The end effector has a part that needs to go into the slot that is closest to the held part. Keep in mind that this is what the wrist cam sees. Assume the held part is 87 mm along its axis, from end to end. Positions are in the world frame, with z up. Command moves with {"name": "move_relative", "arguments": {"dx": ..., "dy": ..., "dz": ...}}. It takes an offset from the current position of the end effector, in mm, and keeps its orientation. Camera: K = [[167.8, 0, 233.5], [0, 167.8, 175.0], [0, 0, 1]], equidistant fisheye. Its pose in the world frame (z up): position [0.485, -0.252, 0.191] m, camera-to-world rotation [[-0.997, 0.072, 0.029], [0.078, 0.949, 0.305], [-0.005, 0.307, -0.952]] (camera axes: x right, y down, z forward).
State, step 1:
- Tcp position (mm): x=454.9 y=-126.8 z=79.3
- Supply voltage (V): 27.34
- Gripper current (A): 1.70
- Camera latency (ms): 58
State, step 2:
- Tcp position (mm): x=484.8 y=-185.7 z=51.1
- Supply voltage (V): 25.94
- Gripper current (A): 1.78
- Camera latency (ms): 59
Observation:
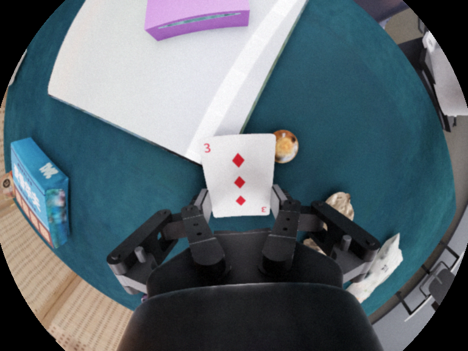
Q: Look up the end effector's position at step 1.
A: x=454.9 y=-126.8 z=79.3
